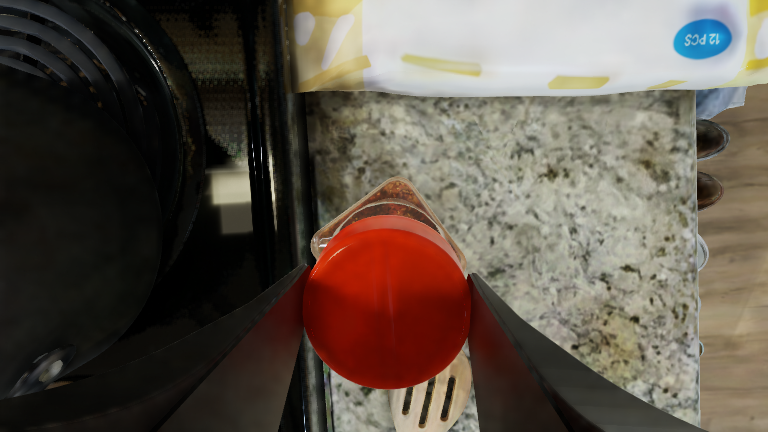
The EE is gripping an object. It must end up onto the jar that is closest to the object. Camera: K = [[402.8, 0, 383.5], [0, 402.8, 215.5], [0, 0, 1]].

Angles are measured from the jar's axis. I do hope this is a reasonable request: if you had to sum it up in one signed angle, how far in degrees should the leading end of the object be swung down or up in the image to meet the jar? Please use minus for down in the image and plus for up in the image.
-7.8°
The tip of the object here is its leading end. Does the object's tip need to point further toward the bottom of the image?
Yes
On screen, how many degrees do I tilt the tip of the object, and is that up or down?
7.8°, down
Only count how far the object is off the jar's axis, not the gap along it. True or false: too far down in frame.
True
